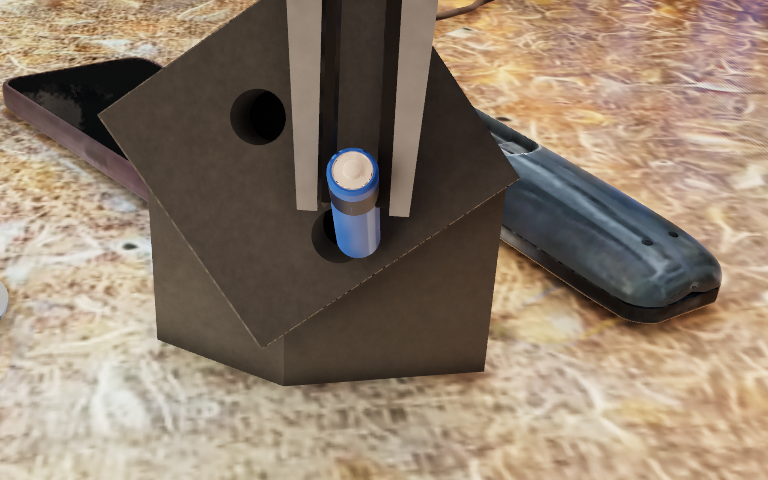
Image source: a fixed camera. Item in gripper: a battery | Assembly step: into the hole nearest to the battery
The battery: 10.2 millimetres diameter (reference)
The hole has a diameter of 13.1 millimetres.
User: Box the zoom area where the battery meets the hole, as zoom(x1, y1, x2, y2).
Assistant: zoom(250, 150, 450, 350)
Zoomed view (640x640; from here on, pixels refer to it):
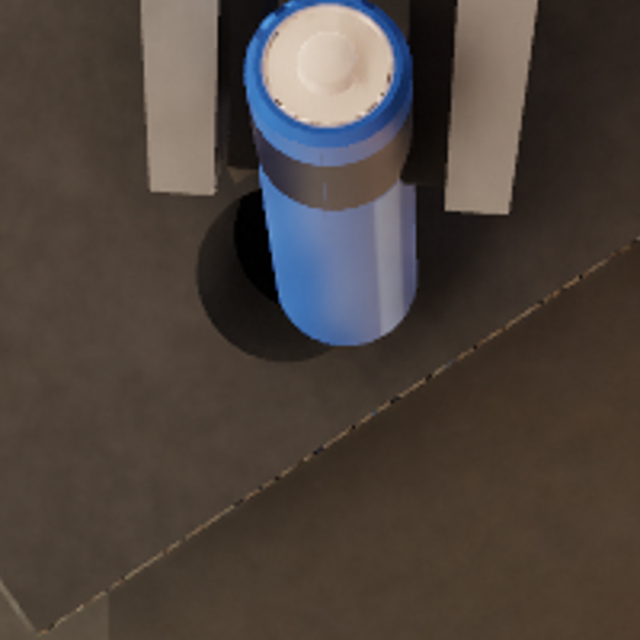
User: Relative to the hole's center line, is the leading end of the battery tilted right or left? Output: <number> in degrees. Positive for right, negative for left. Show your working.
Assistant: Leading end at (347, 282)
30 mm back along its center line: (334, 135)
If it were straight, that would be at (312, 344)
The difference has a component of 18.6 px right
At about 15.62 px/mm, that's 18.6 / 15.62 = 1.2 mm
Its back end leans asin(1.2 / 30) = 2° that way, so its leading end points left
So: -2
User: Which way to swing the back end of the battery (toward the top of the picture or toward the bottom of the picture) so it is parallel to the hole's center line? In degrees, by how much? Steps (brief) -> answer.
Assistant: Leading end at (347, 282)
30 mm back along its center line: (334, 135)
If it were straight, that would be at (312, 344)
The difference has a component of 204.0 px toward the top of the picture
At about 15.56 px/mm, that's 204.0 / 15.56 = 13.1 mm
Its back end leans asin(13.1 / 30) = 26° that way, so its leading end points toward the bottom of the picture
So: Down, 26°
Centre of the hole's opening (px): (284, 274)
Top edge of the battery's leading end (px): (347, 216)
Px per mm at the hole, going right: 13.5
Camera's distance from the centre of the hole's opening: 23.9 cm
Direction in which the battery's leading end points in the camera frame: [0.00, 0.31, 0.95]
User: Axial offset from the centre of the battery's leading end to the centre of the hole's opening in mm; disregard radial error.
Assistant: Can't tell exactly from nearly end-on: about 0 to 11 mm. A side view would settle it.
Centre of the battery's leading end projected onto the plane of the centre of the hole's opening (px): (349, 278)
